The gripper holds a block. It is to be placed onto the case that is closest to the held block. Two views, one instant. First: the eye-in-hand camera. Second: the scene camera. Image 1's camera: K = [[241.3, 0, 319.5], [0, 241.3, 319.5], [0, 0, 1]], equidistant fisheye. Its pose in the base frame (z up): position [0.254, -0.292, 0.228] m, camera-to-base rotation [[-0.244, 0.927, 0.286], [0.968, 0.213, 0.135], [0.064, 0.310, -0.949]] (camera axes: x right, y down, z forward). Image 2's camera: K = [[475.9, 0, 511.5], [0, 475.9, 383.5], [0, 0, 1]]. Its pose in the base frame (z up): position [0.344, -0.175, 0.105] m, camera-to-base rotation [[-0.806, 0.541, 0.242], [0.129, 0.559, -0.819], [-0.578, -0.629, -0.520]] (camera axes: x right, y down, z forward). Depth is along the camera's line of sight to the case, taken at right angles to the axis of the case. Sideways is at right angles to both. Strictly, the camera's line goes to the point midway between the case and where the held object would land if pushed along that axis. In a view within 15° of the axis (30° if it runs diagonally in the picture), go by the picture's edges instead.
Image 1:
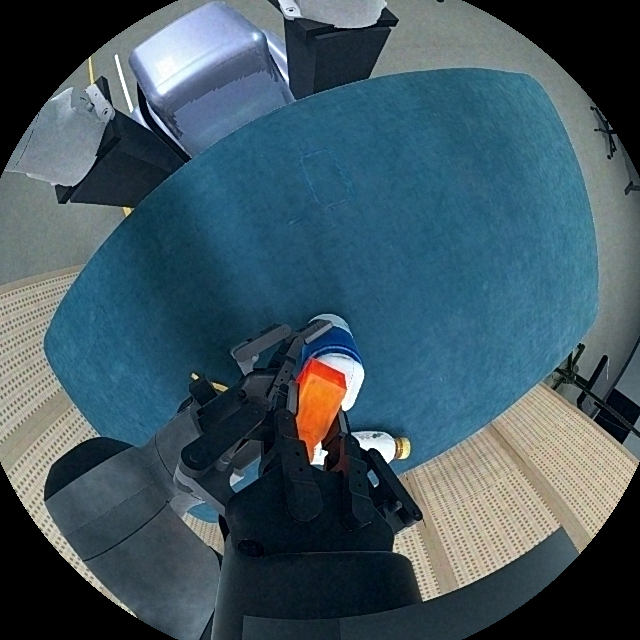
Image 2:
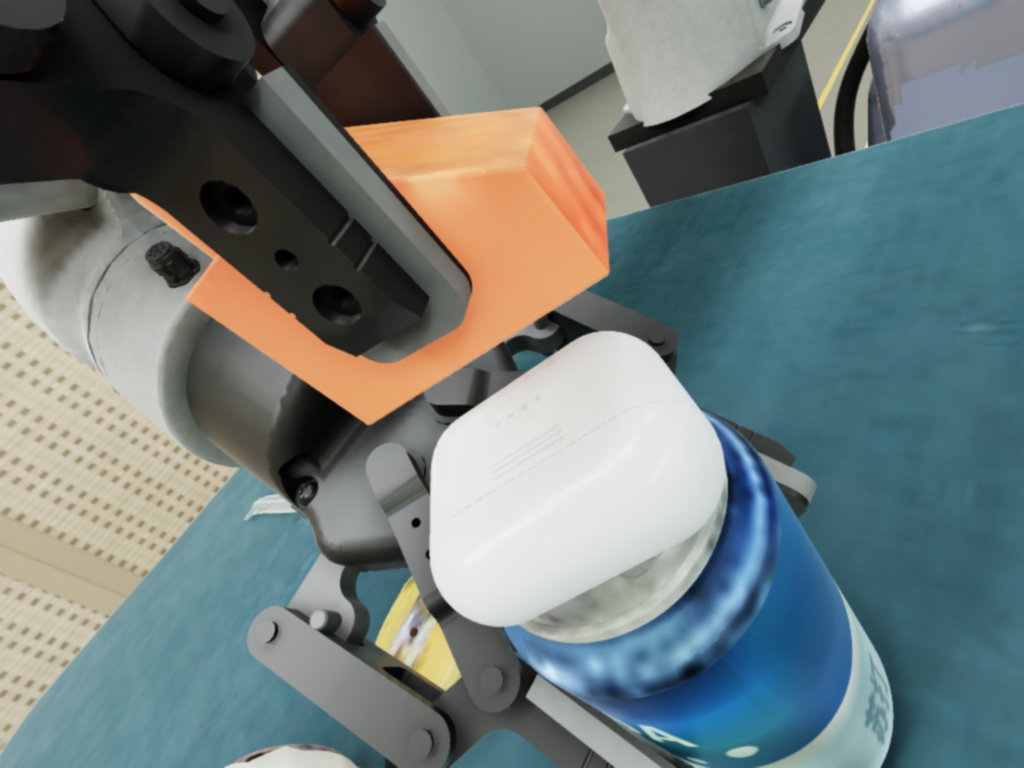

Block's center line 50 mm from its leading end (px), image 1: x=306, y=440
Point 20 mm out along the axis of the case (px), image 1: x=339, y=405
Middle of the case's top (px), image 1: x=336, y=391

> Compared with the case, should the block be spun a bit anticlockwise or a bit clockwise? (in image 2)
anticlockwise

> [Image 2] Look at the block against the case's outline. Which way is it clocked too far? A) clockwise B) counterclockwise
A
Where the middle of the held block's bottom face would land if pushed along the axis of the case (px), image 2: x=511, y=352
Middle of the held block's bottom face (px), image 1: x=308, y=392
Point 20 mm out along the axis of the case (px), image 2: x=447, y=356
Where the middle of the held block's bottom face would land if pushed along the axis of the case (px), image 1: x=308, y=385
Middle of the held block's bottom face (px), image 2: x=480, y=317
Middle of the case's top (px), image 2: x=522, y=432
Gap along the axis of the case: 11 mm

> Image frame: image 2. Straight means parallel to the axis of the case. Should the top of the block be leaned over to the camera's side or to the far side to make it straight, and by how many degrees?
To the camera's side, 3 degrees.

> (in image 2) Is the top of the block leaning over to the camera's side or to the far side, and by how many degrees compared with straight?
To the far side, 3 degrees.
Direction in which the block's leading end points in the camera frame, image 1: [-0.01, -0.39, 0.92]
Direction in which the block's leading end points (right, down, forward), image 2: [0.66, 0.59, 0.47]

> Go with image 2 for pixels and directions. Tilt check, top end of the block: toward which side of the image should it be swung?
Right

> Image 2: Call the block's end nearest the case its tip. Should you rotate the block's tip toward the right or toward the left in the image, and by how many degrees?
Toward the left, 5°
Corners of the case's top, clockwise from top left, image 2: x=432, y=431, x=596, y=320, x=666, y=434, x=430, y=571

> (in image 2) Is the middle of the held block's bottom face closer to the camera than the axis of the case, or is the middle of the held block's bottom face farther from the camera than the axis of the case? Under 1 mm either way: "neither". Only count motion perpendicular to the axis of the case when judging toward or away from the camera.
Farther
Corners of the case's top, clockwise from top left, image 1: x=323, y=368, x=362, y=375, x=347, y=411, x=312, y=406
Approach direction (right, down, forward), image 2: [0.58, 0.63, 0.52]

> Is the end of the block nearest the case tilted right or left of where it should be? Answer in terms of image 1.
right

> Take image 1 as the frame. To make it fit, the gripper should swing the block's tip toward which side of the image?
Left
